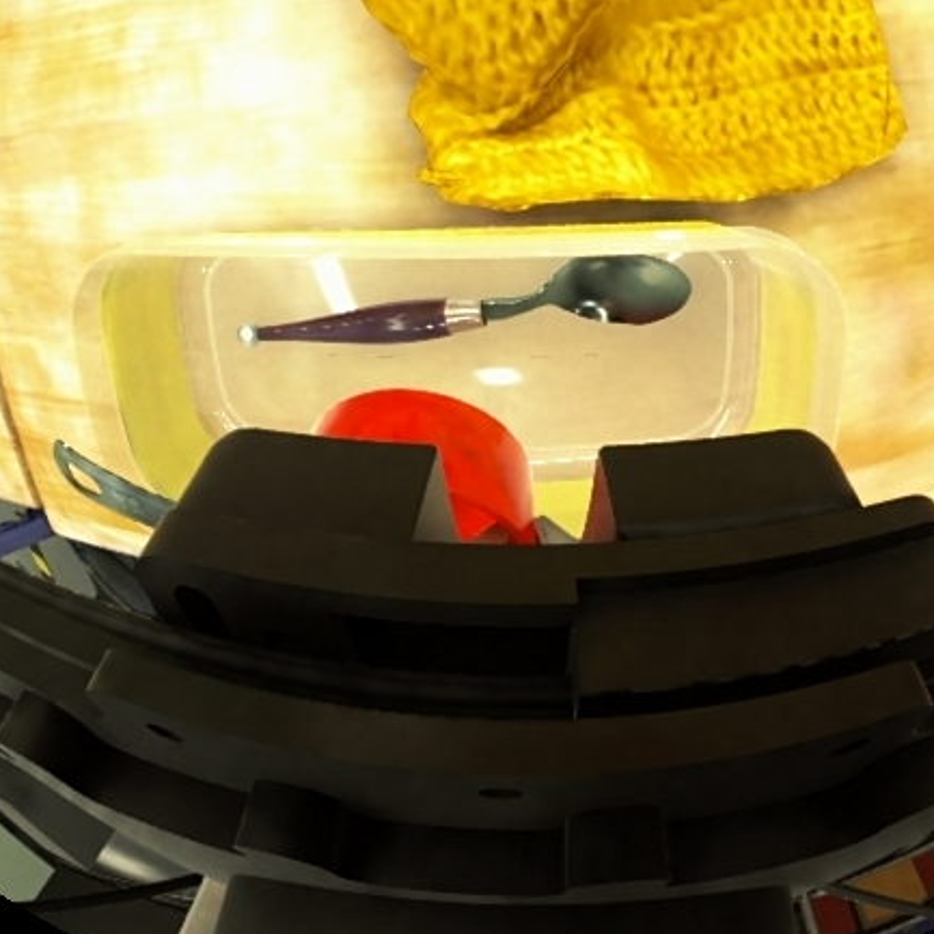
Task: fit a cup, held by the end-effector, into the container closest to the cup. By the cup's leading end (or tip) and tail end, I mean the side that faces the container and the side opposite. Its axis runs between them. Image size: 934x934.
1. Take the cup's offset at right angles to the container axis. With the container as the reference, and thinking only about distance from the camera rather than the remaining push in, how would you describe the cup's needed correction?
Closer to the camera
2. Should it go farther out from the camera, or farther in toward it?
Farther in toward the camera, 2 mm.
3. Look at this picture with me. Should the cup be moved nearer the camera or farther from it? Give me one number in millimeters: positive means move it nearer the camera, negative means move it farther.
+2 mm
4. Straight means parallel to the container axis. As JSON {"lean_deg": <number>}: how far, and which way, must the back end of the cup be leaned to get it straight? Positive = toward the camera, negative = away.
{"lean_deg": 12.7}
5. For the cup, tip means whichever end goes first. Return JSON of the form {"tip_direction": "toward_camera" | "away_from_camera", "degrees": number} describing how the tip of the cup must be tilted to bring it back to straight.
{"tip_direction": "away_from_camera", "degrees": 12.7}
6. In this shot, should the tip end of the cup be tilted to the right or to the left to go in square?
It should be tilted to the right.
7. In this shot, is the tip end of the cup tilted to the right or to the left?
It's tilted to the left.
